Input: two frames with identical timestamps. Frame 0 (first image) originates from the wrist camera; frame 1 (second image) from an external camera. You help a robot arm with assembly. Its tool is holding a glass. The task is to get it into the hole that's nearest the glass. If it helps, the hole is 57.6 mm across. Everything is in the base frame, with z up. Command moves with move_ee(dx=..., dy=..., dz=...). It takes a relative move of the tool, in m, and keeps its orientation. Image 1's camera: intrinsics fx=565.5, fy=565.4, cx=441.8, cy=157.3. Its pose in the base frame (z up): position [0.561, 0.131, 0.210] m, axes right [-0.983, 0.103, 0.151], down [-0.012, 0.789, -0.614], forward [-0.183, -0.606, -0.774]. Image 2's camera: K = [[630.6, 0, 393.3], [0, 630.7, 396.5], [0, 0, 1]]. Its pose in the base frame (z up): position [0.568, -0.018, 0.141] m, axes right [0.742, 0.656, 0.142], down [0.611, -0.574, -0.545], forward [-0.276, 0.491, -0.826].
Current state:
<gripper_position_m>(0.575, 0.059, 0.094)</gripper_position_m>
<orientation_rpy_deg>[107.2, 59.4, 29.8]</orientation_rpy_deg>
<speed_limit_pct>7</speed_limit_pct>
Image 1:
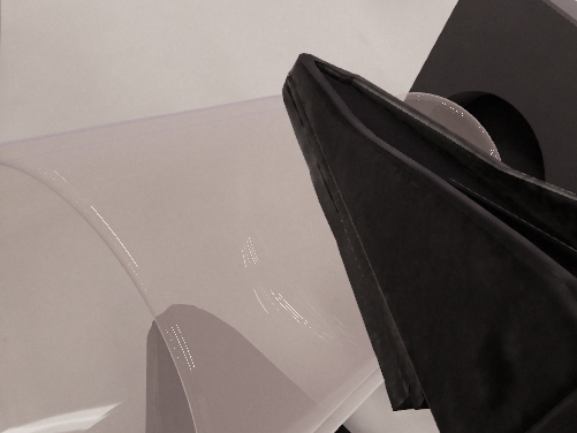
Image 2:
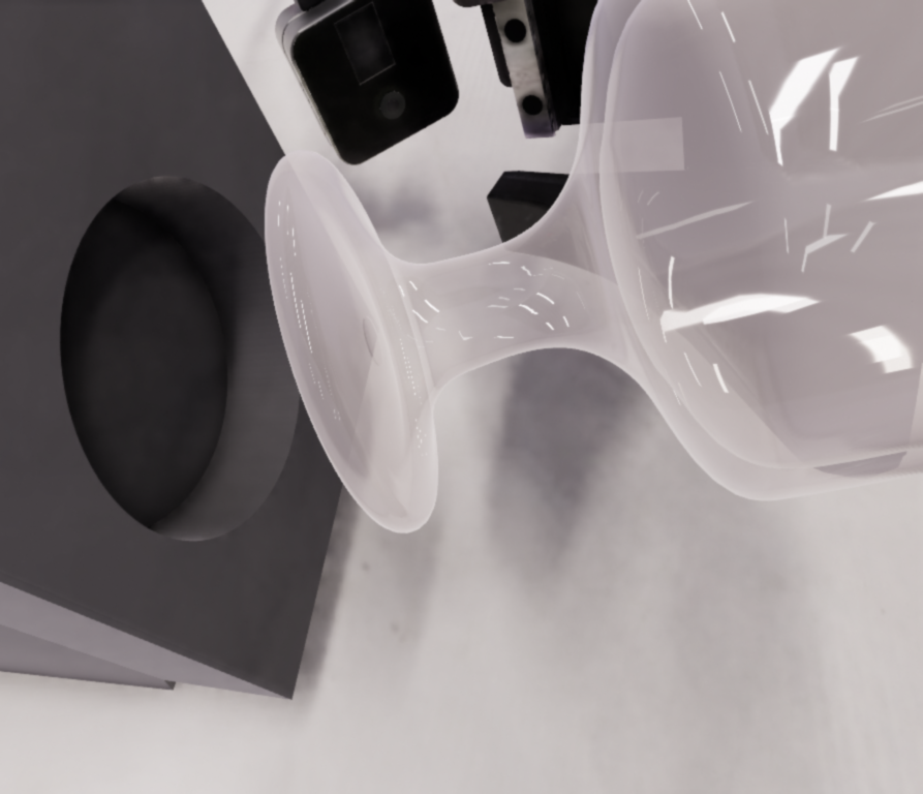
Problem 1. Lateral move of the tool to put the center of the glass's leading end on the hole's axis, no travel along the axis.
move_ee(dx=0.000, dy=0.000, dz=0.000)
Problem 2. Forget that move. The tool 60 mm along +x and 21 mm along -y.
move_ee(dx=0.060, dy=-0.021, dz=0.000)
